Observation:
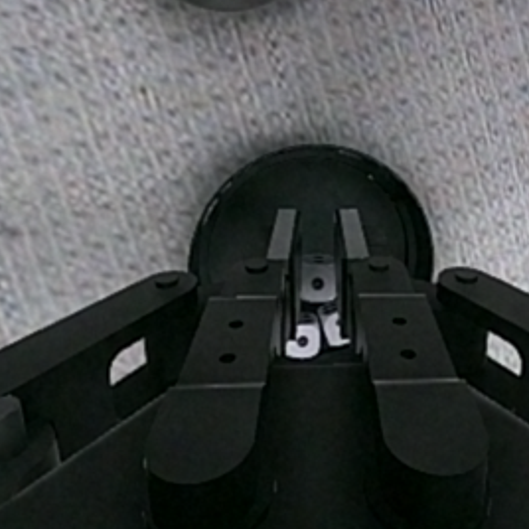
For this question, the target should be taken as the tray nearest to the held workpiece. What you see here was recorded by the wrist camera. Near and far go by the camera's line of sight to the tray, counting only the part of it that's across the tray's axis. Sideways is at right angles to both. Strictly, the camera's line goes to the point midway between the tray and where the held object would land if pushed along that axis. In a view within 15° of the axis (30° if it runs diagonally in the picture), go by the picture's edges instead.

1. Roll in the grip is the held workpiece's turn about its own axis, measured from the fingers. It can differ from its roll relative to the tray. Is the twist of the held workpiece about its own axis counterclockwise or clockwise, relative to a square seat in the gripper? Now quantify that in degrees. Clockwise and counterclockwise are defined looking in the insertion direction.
clockwise, 2°
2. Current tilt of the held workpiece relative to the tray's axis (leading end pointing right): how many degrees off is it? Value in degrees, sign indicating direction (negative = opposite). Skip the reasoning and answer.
9
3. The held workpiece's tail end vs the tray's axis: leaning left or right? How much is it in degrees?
left, 9°
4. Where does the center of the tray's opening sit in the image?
x=316, y=268
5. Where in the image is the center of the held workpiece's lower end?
x=318, y=271
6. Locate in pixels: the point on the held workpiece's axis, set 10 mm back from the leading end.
x=317, y=282
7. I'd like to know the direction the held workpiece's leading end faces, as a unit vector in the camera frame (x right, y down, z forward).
[-0.03, -0.15, 0.99]
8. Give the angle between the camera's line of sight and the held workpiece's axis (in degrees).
19°
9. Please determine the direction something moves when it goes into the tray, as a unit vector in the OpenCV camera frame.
[-0.18, -0.10, 0.98]
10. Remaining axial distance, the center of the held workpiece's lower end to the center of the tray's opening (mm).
1.4 mm
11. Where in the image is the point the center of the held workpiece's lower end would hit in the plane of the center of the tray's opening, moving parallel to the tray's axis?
x=317, y=269
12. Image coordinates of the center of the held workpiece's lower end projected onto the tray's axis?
x=317, y=269
